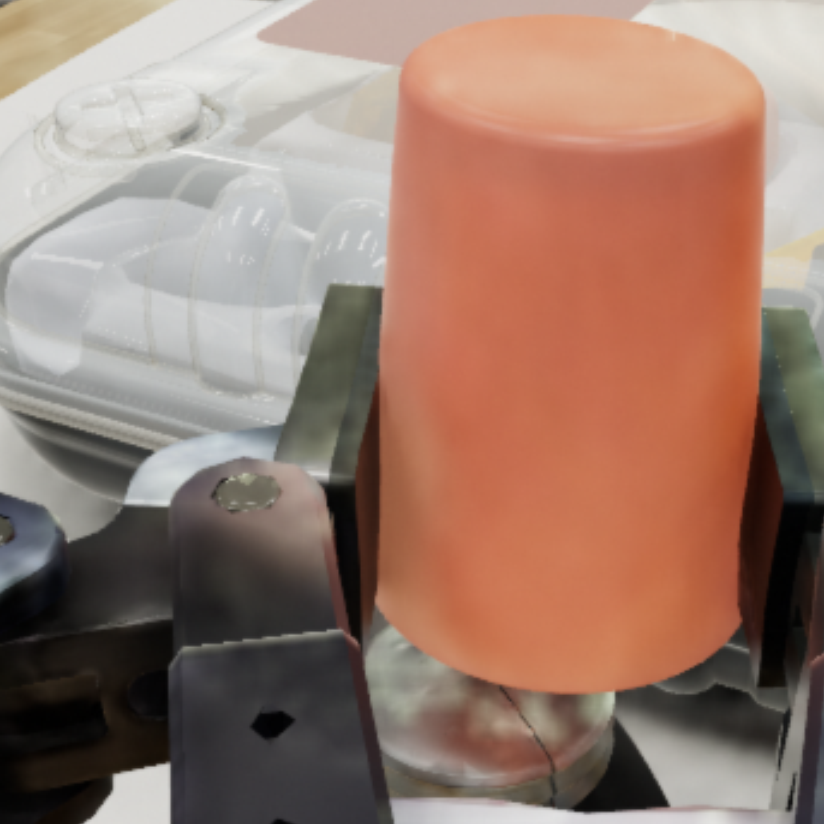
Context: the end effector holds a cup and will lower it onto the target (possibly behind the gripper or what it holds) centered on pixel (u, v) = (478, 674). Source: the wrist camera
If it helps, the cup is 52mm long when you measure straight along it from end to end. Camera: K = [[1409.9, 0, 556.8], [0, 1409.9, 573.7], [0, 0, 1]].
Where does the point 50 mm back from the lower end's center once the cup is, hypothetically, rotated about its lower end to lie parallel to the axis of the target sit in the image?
(578, 96)

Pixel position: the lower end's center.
(558, 565)

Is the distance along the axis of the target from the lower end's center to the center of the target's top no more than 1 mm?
No

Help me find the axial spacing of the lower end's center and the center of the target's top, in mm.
15.8 mm

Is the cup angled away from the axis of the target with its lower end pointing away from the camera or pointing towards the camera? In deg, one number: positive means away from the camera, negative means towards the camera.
-0.9

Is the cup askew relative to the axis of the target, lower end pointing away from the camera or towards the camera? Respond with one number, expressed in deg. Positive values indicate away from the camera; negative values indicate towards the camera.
-0.9

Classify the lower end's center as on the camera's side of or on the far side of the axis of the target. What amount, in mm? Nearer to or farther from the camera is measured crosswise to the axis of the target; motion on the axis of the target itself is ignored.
Far side, 0.2 mm

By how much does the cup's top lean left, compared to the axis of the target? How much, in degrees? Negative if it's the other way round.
-0.3

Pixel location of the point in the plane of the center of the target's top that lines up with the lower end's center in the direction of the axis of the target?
(553, 674)

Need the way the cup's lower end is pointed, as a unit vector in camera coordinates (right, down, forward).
[-0.04, 0.78, 0.62]
